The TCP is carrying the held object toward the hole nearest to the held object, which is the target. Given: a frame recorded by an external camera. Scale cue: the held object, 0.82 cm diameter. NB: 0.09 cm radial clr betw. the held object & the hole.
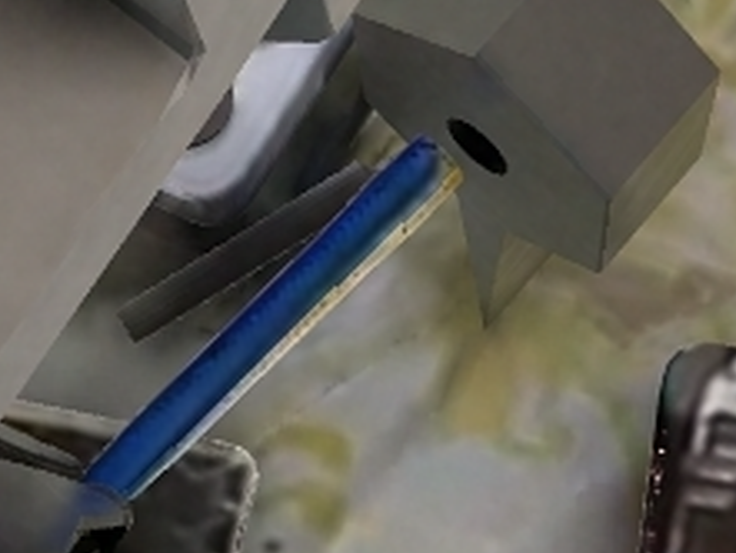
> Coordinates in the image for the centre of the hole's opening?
(477, 146)
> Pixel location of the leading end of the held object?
(439, 158)
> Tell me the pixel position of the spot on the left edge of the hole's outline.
(447, 119)
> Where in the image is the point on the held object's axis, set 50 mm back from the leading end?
(153, 438)
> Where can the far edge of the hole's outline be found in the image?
(468, 156)
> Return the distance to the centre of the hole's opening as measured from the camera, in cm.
22.5 cm
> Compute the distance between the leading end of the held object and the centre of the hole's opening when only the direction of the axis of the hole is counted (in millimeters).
5.2 mm
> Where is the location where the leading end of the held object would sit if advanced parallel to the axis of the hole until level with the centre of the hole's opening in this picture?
(466, 129)
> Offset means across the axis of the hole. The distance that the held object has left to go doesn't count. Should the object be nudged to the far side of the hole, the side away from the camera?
Yes
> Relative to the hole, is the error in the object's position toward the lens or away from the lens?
Toward the lens
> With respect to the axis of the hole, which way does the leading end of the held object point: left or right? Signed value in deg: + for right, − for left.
3
